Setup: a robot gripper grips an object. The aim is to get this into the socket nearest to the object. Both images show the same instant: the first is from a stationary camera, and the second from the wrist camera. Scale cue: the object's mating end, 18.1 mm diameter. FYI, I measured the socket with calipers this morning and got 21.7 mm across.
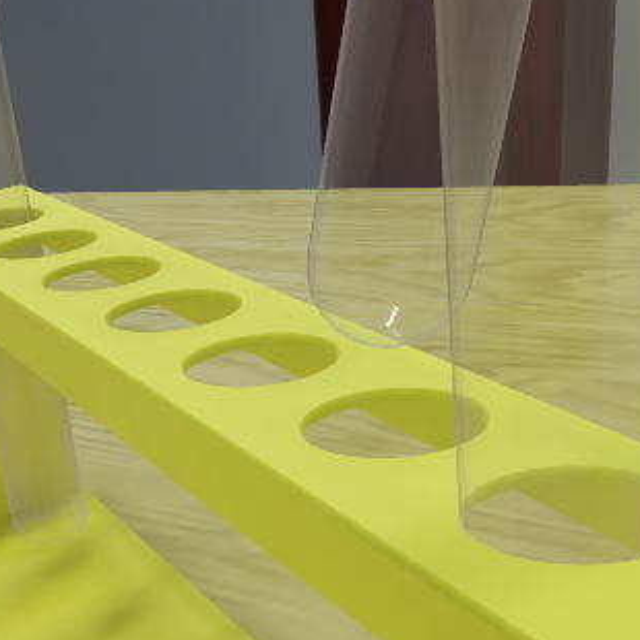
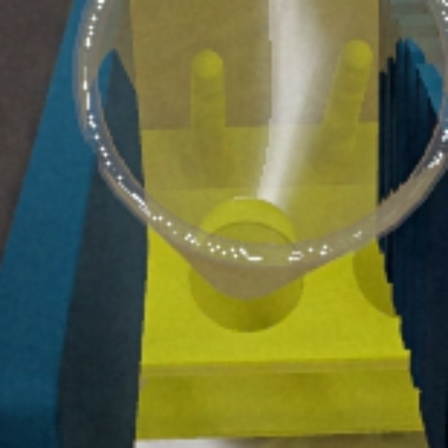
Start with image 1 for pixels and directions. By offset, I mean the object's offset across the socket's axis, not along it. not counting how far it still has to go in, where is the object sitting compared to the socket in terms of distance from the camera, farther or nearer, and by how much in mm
nearer, 1 mm
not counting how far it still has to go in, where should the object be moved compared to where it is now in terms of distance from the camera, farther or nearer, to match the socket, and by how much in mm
farther, 1 mm
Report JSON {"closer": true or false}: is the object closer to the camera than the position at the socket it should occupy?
{"closer": true}
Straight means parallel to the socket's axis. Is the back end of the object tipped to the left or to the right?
right
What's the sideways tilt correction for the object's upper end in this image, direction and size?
Left, 12°
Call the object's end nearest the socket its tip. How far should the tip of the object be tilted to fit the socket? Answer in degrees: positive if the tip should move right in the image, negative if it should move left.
+12°
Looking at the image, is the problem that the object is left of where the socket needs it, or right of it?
It's left of it.
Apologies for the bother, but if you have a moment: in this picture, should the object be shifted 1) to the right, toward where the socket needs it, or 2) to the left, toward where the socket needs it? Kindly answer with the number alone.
1
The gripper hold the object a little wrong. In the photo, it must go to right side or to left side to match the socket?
Right side
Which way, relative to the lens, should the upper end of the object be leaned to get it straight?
Toward the lens
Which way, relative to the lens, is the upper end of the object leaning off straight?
Away from the lens
